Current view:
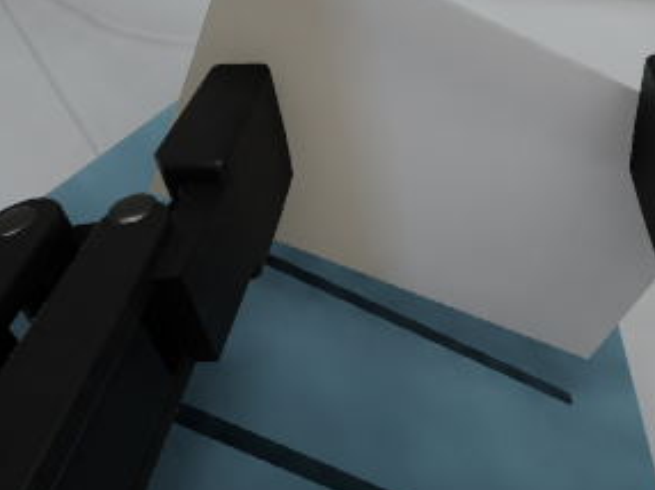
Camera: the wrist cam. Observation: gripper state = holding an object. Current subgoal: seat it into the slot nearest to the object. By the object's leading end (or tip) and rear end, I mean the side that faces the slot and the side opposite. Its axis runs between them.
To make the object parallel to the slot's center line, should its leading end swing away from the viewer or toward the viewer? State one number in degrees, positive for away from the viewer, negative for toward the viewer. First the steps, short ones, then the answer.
If it were straight, the object would be seen about 52° from end-on
It's seen about 49° from end-on
Its rear end leans 52 - 49 = 3° toward the viewer, so its leading end points away from the viewer
So: -3
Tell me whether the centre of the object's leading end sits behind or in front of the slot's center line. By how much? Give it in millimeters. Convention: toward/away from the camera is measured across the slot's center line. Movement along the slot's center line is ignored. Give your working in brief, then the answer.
Leading end at (383, 280), slot at (380, 311)
Gap along the axis ≈ 10.6 mm
Pushed straight in, it lands at (356, 326)
Its miss has a component of 26.0 px toward the viewer
Scale that way ≈ 4.23 px/mm
Offset = 26.0 / 4.23 = 6.1 mm
So: in front, 6.1 mm
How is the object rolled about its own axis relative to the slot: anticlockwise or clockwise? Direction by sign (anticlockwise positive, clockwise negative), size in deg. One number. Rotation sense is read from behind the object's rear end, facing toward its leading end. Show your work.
Across its leading end, its midline runs from (152, 191) to (585, 357)
Matched to the slot, that would run from (163, 179) to (587, 373)
So it's rolled about 5° anticlockwise
So: 5
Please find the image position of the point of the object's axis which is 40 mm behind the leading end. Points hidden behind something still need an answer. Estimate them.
(506, 69)
